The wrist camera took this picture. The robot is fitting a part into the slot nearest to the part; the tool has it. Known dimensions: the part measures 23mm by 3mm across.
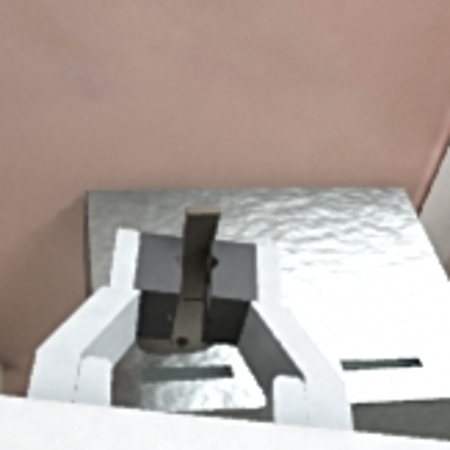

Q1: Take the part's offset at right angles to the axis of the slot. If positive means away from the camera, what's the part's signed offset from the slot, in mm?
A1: +5.0 mm
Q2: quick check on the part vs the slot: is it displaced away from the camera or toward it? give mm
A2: away from the camera, 5.0 mm
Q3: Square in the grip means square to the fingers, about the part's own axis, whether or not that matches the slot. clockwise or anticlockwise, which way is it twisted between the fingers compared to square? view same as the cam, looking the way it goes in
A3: anticlockwise
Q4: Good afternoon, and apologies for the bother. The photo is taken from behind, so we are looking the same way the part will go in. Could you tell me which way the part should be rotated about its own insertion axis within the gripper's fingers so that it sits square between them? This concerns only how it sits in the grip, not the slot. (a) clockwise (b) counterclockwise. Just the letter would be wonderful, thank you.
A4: a
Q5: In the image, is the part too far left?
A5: Yes
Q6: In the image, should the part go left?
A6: No
